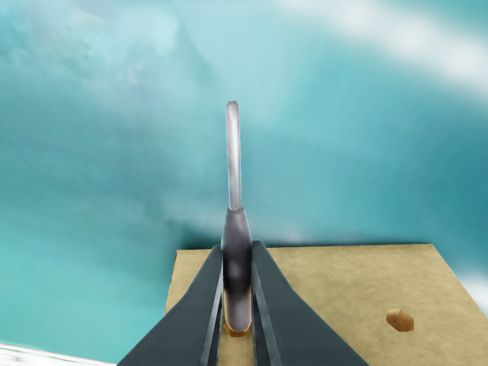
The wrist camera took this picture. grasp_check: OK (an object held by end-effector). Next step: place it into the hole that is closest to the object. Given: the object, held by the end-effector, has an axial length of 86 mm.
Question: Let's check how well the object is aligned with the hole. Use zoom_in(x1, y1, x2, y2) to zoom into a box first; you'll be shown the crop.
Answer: zoom_in(190, 260, 290, 360)
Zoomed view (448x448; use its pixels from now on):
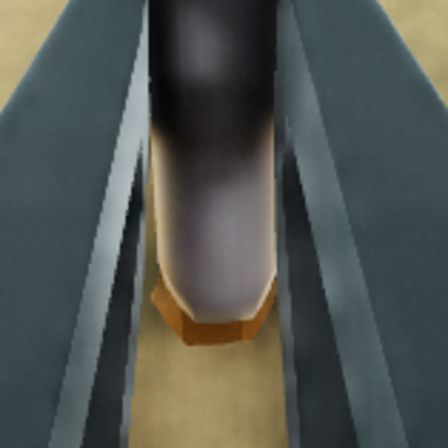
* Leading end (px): (221, 287)
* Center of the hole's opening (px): (214, 290)
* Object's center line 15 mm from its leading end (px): (217, 163)
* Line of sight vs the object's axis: 38 degrees
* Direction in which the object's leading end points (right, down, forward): [0.01, 0.88, 0.48]

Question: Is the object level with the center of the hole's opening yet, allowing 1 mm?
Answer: Yes
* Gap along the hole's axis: 0.6 mm
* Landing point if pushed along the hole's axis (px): (221, 292)

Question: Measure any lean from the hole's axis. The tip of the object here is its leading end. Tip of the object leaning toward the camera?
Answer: Yes

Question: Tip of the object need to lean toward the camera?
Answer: No

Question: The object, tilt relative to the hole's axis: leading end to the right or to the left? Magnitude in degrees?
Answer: 0 degrees

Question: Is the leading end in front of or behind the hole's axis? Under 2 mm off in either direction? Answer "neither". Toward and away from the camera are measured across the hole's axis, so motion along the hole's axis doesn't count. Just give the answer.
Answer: neither
